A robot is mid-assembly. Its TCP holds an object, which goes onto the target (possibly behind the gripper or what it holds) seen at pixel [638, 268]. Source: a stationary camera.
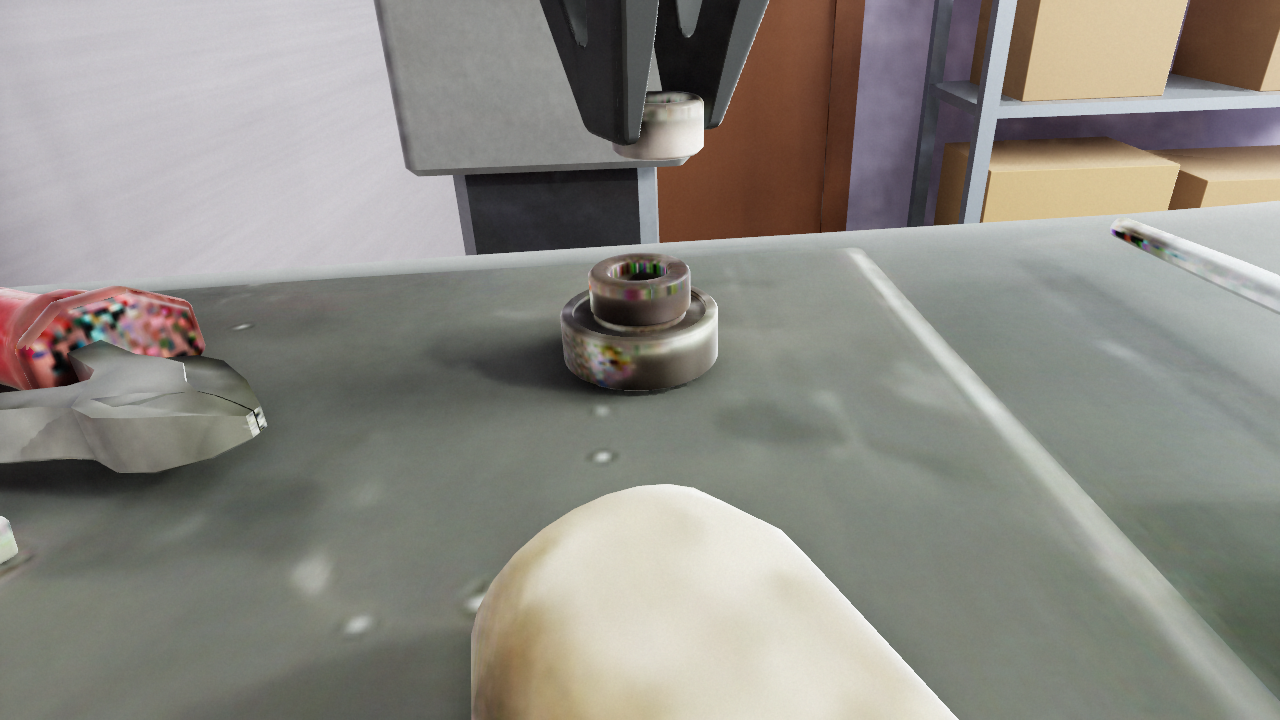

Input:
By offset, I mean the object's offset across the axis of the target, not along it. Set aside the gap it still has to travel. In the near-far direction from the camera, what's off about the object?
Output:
It's too far from the camera.
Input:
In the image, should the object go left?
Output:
Yes
